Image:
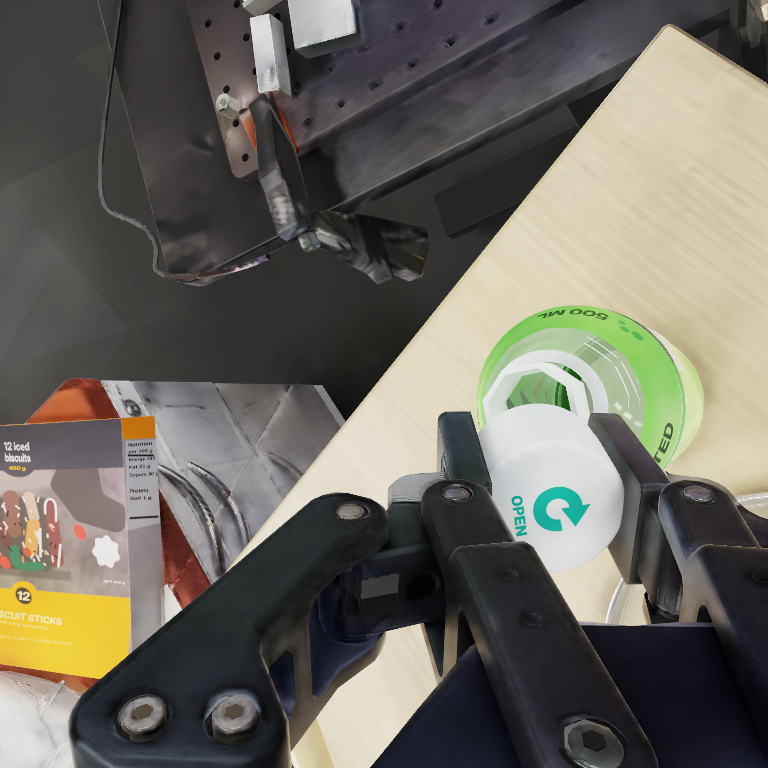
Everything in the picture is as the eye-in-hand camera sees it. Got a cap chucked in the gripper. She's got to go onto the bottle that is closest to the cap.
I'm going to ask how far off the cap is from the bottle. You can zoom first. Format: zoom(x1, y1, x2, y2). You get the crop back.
zoom(390, 260, 710, 580)
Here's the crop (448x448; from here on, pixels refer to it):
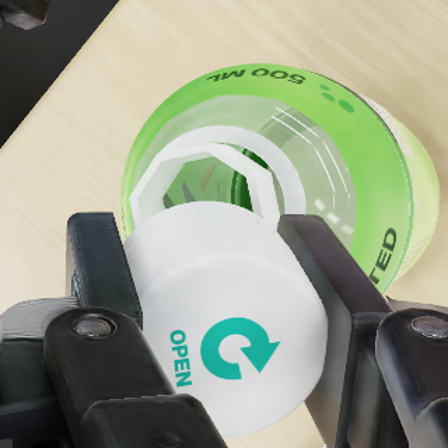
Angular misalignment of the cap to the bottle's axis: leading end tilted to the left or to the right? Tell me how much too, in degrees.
24 degrees left
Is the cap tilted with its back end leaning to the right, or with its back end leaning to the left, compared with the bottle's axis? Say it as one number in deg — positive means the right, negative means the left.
24
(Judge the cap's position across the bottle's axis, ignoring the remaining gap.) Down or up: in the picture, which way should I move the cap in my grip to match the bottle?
up
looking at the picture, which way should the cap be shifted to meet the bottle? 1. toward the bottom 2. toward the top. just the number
2
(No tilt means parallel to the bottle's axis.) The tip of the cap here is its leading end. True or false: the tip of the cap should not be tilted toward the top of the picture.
True
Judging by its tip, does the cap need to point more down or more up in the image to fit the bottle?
down
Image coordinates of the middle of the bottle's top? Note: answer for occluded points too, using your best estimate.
[195, 211]
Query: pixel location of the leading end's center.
[199, 287]
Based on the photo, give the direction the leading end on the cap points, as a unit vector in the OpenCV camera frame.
[0.01, -0.32, 0.95]
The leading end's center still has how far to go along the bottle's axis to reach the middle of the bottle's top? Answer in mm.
Can't tell exactly from nearly end-on: probably 12 to 31 mm. A side view would help.
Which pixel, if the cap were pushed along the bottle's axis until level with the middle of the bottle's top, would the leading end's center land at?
[226, 277]
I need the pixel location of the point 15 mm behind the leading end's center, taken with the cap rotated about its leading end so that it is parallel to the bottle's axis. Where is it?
[174, 296]
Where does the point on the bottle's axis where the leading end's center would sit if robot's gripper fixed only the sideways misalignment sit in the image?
[166, 214]
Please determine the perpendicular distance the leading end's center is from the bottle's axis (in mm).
12.9
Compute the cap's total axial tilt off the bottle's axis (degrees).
31
